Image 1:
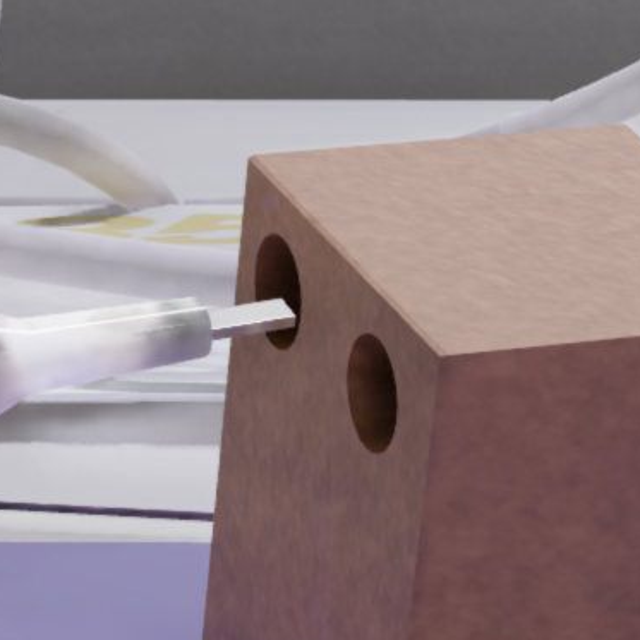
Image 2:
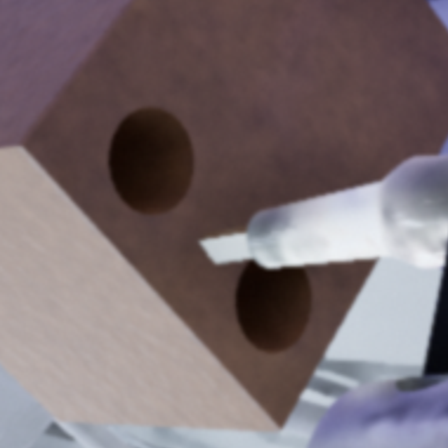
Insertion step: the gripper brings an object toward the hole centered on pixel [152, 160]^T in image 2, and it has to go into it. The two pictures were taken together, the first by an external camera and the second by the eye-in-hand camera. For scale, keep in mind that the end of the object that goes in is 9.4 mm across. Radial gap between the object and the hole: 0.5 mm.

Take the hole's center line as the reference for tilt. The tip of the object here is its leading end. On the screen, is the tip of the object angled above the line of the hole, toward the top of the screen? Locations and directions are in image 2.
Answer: No
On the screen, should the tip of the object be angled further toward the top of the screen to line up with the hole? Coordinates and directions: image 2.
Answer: Yes
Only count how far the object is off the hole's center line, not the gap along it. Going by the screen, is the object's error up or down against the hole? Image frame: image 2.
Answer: The error is down on the screen.
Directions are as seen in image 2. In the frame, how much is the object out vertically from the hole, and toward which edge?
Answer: 9 mm, toward the bottom edge
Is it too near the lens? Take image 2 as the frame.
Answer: No
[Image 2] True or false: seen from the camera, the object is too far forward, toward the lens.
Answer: False
